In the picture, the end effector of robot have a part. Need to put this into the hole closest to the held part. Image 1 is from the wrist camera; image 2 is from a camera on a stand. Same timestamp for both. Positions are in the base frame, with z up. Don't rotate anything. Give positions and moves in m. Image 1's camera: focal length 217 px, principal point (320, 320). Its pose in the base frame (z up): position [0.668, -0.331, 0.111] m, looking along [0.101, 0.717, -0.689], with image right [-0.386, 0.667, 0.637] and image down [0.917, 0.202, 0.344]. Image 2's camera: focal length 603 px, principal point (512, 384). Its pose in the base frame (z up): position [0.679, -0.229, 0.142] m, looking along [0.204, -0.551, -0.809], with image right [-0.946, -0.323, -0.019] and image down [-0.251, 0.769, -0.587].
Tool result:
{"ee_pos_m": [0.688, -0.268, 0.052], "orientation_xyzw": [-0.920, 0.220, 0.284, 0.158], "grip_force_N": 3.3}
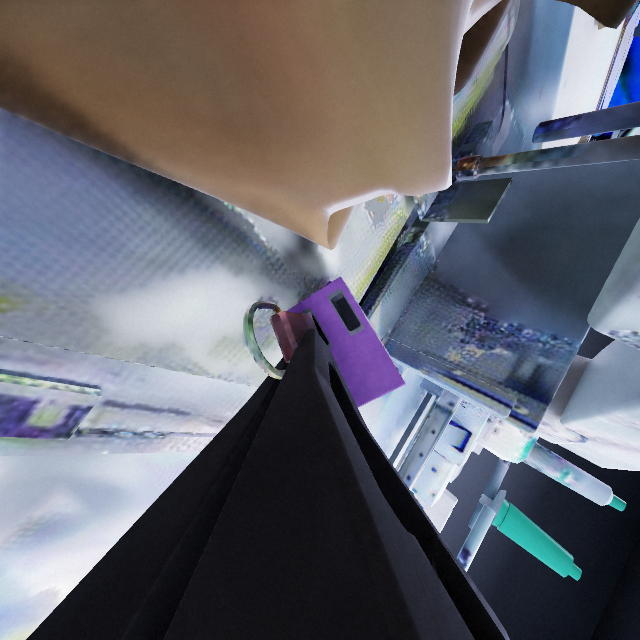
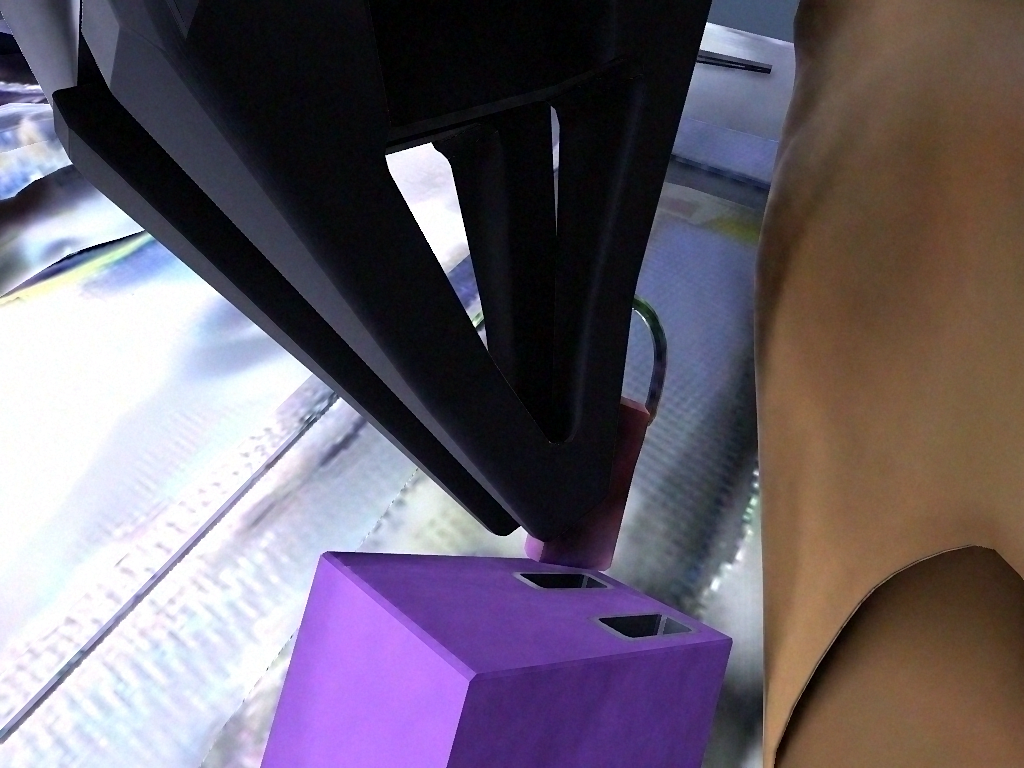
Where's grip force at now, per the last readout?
3.3 N
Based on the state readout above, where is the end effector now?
[0.688, -0.268, 0.052]
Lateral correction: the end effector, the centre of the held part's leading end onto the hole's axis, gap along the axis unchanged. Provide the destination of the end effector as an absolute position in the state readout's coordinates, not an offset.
[0.688, -0.268, 0.052]
